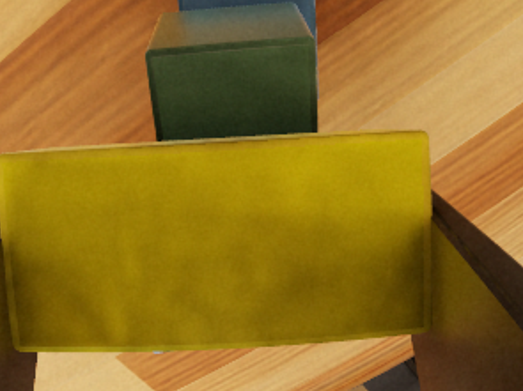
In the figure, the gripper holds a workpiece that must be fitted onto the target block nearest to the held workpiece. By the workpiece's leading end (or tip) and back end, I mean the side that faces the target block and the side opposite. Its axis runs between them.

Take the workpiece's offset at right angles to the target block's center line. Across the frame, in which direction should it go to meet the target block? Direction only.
right

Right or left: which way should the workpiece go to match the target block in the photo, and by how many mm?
Right, 3.6 mm

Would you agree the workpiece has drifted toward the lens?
No

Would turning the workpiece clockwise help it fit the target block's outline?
No.

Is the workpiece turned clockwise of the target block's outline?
Yes.

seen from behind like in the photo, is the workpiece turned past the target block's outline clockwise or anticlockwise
clockwise

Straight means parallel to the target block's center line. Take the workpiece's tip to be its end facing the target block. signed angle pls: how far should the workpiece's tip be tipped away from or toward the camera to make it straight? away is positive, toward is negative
-24°

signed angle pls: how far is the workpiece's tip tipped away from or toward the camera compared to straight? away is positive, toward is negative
+24°
